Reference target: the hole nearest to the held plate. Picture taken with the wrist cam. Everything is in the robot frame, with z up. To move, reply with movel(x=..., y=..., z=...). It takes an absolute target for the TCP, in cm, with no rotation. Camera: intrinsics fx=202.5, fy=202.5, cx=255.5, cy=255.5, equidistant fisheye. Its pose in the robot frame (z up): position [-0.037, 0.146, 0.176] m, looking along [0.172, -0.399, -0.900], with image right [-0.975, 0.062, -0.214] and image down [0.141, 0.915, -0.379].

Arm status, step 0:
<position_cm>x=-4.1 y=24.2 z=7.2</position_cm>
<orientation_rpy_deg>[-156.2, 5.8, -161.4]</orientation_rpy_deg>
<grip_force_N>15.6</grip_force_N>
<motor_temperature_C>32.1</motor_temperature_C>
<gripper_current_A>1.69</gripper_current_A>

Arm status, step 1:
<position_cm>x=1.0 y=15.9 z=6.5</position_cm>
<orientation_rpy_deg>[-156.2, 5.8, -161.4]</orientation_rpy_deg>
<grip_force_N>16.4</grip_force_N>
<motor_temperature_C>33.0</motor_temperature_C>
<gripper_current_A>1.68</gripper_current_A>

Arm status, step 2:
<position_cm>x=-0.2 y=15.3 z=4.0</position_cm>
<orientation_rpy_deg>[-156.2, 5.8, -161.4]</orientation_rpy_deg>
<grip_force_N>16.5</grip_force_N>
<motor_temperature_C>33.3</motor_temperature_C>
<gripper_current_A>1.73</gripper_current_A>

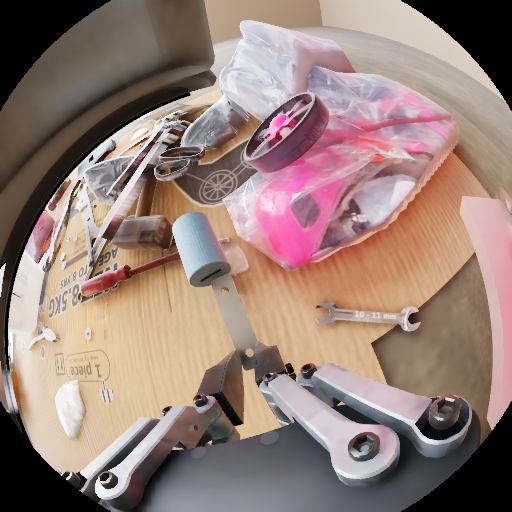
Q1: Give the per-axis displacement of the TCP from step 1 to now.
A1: x=-1.2 y=-0.6 z=-2.5
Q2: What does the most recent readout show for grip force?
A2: 16.5 N
